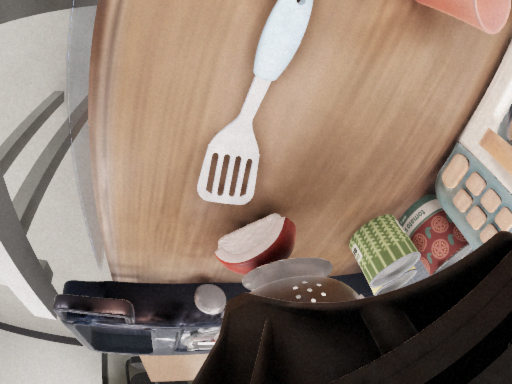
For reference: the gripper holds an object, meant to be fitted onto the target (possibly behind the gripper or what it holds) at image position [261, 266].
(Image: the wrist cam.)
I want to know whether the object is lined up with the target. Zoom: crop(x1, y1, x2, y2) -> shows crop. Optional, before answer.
crop(220, 200, 360, 340)
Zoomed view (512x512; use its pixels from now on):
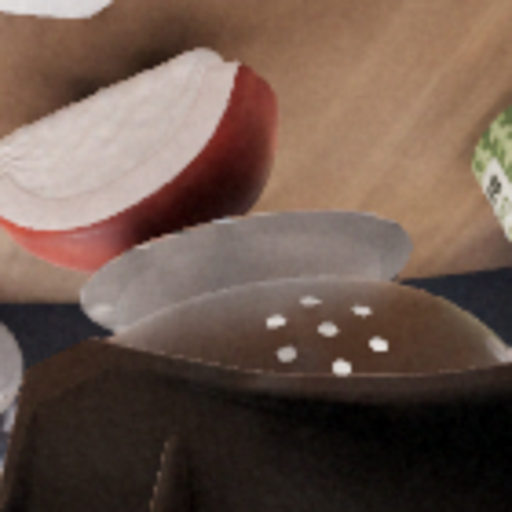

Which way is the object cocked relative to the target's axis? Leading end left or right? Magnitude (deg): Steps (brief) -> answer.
Leading end at [247, 281]
10 mm back along its center line: [257, 332]
If it were straight, that would be at [264, 328]
The difference has a component of 8.2 px left
At about 5.71 px/mm, that's 8.2 / 5.71 = 1.4 mm
Its rear end leans asin(1.4 / 10) = 8° that way, so its leading end points right
So: Right, 8 deg

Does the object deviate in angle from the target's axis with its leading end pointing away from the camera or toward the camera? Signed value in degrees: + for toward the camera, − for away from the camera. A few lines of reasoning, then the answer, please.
Leading end at [247, 281]
10 mm back along its center line: [257, 332]
If it were straight, that would be at [264, 328]
The difference has a component of 1.2 px away from the camera
At about 1.99 px/mm, that's 1.2 / 1.99 = 0.6 mm
Its rear end leans asin(0.6 / 10) = 3° that way, so its leading end points toward the camera
So: 3

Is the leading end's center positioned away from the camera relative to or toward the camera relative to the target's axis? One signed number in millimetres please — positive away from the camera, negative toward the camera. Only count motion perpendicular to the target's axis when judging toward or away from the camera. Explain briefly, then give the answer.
Leading end at [247, 281], target at [150, 241]
Gap along the axis ≈ 12.1 mm
Pushed straight on, it lands at [228, 226]
Its miss has a component of 9.1 px away from the camera
Scale that way ≈ 2.5 px/mm
Offset = 9.1 / 2.5 = 3.6 mm
So: 3.6
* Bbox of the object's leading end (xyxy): [81, 204, 409, 337]
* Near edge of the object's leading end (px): [232, 212]
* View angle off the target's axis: 62 deg
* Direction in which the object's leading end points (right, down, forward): [-0.10, -0.75, 0.66]
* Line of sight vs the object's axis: 69 deg
